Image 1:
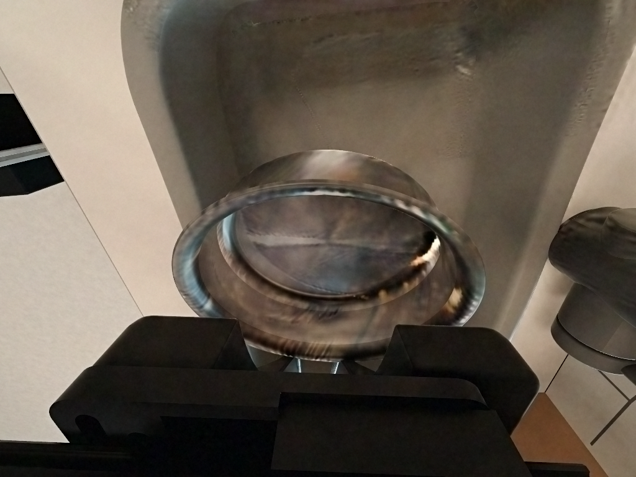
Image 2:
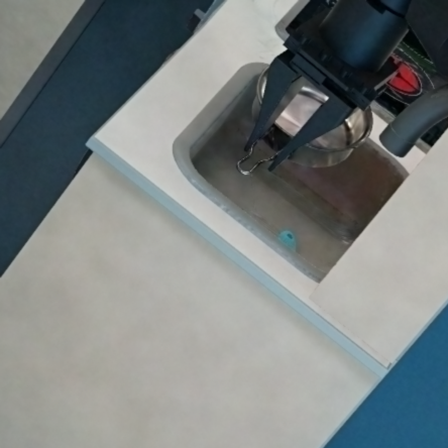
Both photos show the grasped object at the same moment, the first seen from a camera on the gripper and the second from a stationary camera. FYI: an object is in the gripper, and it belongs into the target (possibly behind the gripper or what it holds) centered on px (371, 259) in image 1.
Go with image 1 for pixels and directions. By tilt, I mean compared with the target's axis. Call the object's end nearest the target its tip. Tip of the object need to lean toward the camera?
No
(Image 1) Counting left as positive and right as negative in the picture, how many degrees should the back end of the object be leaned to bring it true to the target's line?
-9°
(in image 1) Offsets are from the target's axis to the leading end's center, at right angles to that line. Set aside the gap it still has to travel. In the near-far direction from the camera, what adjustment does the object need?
Move it farther from the camera.
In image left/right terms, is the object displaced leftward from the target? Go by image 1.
Yes
